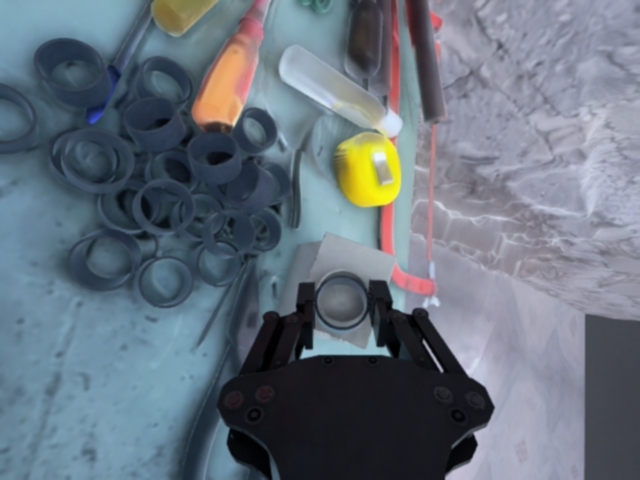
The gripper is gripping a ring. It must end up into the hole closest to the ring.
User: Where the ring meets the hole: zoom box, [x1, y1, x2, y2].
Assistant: [270, 250, 410, 390]
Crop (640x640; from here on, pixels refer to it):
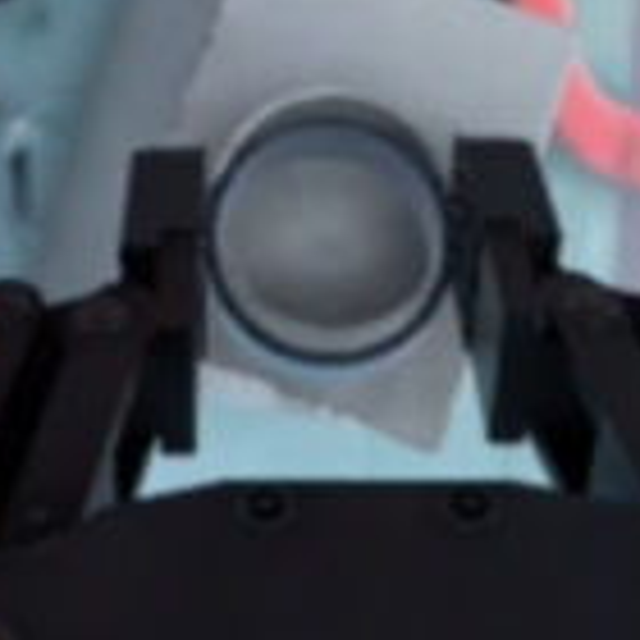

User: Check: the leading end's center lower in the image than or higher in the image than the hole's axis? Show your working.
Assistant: Leading end at (324, 261), hole at (331, 205)
Gap along the axis ≈ 12.1 mm
Pushed straight in, it lands at (325, 264)
Its miss has a component of 58.6 px toward the bottom of the picture
Scale that way ≈ 7.6 px/mm
Offset = 58.6 / 7.6 = 7.7 mm
Answer: lower

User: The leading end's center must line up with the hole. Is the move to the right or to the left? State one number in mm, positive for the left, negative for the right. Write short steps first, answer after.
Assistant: Leading end at (324, 261), hole at (331, 205)
Gap along the axis ≈ 12.1 mm
Pushed straight in, it lands at (325, 264)
Its miss has a component of 6.7 px to the left
Scale that way ≈ 7.49 px/mm
Offset = 6.7 / 7.49 = 0.9 mm
Answer: -0.9

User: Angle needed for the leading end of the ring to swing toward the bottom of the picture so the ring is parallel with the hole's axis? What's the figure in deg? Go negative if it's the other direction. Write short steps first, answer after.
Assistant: Leading end at (324, 261)
10 mm back along its center line: (327, 244)
If it were straight, that would be at (323, 257)
The difference has a component of 13.8 px toward the top of the picture
At about 8.58 px/mm, that's 13.8 / 8.58 = 1.6 mm
Its tail end leans asin(1.6 / 10) = 9° that way, so its leading end points toward the bottom of the picture
Answer: -9

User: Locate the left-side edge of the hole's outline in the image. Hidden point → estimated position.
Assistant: (211, 206)

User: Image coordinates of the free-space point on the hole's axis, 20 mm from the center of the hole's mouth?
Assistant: (329, 193)

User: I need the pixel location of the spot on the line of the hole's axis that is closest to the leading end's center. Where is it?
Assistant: (330, 198)
